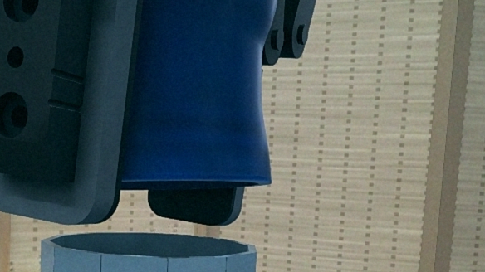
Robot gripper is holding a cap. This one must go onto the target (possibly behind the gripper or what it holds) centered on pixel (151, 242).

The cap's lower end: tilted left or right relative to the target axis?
Right
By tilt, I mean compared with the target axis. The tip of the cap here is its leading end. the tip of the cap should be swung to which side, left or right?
left
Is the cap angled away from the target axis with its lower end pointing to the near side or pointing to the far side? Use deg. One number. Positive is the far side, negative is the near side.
-3
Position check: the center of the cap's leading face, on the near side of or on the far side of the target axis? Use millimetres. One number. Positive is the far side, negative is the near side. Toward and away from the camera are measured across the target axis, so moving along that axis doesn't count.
5
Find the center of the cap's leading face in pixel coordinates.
x=151, y=186
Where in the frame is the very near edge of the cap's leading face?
x=151, y=180
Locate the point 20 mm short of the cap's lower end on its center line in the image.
x=149, y=83
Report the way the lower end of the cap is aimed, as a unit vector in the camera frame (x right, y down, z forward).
[0.02, 1.00, 0.05]
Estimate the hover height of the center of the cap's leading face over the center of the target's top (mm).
11
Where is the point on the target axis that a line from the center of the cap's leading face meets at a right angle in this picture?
x=154, y=186
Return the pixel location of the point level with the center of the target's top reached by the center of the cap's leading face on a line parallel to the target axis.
x=149, y=239
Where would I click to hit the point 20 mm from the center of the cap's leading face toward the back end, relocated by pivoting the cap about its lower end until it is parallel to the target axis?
x=155, y=82
